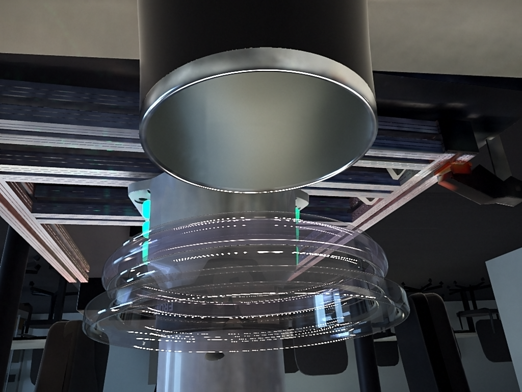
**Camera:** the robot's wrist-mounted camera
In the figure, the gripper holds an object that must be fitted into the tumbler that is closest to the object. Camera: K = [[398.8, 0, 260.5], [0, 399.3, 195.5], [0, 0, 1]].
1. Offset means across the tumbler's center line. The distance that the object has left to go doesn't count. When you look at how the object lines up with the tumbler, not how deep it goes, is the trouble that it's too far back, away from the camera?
No

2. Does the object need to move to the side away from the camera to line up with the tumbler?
Yes

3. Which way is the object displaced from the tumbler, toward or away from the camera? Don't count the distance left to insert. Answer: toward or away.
toward

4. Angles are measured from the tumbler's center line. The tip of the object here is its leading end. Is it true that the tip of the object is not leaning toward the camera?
Yes

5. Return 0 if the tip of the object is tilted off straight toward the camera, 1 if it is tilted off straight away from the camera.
1

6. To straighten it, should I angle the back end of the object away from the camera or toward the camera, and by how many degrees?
Away from the camera, 5 degrees

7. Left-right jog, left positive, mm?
-5 mm
